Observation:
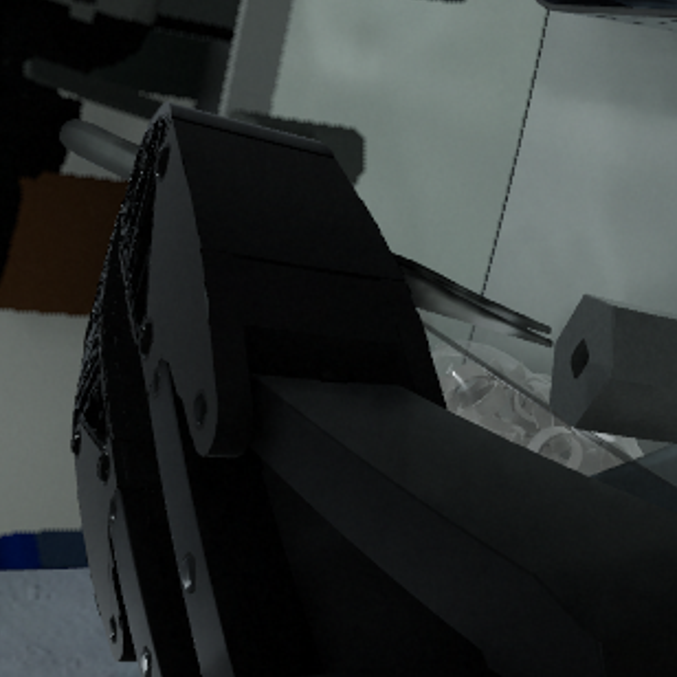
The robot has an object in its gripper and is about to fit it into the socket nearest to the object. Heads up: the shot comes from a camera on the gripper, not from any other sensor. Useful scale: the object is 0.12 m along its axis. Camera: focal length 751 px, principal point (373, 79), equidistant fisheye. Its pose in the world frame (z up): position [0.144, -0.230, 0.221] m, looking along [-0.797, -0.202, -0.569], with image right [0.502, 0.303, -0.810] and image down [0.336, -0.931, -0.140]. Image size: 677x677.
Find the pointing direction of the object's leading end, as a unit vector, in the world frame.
[0.56, -0.11, -0.82]
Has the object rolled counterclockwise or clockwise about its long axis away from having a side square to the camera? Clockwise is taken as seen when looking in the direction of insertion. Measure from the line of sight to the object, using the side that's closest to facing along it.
clockwise
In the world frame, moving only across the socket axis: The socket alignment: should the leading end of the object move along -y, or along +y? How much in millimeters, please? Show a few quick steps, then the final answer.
Move toward the bottom of the picture ≈ 3.6 mm, along [0.41, -0.88, 0.24]
Move to the far side ≈ 2.6 mm, along [-0.76, -0.47, -0.45]
y: 3.6 × -0.88 + 2.6 × -0.47 = -4.4 mm
=> 4.4 mm -y
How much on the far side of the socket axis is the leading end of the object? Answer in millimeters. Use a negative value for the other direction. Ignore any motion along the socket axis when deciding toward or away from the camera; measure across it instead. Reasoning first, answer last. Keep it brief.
Leading end at (551, 337), socket at (579, 358)
Gap along the axis ≈ 9.7 mm
Pushed straight in, it lands at (587, 345)
Its miss has a component of 4.6 px to the near side
Scale that way ≈ 1.8 px/mm
Offset = 4.6 / 1.8 = 2.6 mm
=> -2.6
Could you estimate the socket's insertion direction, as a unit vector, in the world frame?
[0.51, 0.00, -0.86]
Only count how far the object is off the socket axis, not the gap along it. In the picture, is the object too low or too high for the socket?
It's too high in the picture.
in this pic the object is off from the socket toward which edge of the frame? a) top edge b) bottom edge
a
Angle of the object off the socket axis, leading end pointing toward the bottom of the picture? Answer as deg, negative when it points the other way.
+7
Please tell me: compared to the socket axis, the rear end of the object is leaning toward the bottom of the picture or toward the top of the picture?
up
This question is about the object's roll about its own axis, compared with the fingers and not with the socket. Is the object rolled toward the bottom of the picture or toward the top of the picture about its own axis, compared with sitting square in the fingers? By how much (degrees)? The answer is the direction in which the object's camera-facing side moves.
Can't tell exactly from this view: somewhere between 21 degrees up and 16 degrees down. I'd look again from closer, or from another side.
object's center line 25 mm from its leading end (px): (454, 301)
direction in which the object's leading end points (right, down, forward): [0.91, 0.40, 0.05]
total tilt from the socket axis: 7 degrees
